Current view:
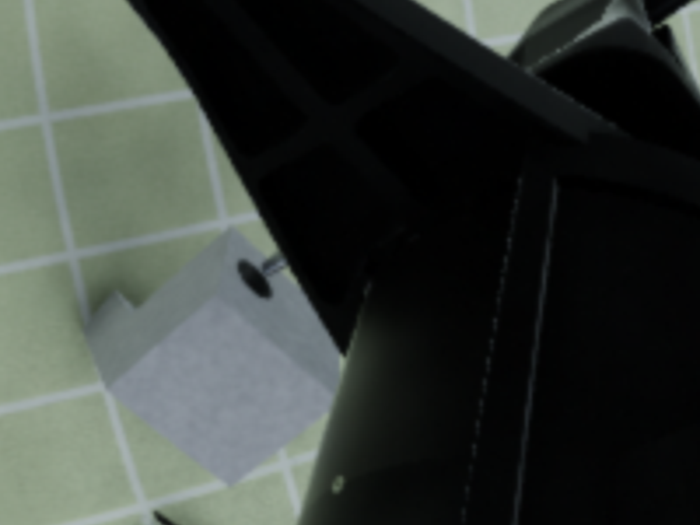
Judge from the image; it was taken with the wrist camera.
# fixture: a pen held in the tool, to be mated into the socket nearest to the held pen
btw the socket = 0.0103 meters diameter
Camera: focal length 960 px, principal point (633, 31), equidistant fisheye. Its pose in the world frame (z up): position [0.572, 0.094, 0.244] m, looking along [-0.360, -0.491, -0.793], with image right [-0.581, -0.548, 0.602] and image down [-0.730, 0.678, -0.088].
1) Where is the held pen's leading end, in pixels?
(265, 270)

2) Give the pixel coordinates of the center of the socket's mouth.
(254, 279)

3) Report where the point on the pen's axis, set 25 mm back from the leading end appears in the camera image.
(345, 215)

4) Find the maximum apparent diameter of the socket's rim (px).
45

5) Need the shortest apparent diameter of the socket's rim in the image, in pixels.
18

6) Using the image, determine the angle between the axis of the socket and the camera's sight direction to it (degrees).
66

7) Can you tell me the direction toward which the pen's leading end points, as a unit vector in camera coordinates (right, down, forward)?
[-0.82, 0.56, 0.07]

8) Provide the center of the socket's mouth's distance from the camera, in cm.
22.6 cm

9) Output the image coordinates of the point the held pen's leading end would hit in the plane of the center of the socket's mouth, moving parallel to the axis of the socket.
(254, 279)

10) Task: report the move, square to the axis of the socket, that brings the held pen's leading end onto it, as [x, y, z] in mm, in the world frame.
[0.0, -0.1, -0.2]

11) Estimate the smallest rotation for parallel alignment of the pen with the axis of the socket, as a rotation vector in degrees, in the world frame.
[9, 1, 2]

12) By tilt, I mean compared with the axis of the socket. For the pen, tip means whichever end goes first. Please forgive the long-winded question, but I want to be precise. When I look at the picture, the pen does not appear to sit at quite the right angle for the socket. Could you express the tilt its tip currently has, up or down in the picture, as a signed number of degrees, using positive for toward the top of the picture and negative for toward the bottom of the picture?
+5°

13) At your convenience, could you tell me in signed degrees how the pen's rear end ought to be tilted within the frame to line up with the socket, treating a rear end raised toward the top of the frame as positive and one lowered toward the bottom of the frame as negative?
+5°

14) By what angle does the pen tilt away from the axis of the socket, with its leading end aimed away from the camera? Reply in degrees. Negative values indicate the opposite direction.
8

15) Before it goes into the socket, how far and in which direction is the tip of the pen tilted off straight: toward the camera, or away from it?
8° away from the camera

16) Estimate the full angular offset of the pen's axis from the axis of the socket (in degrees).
9
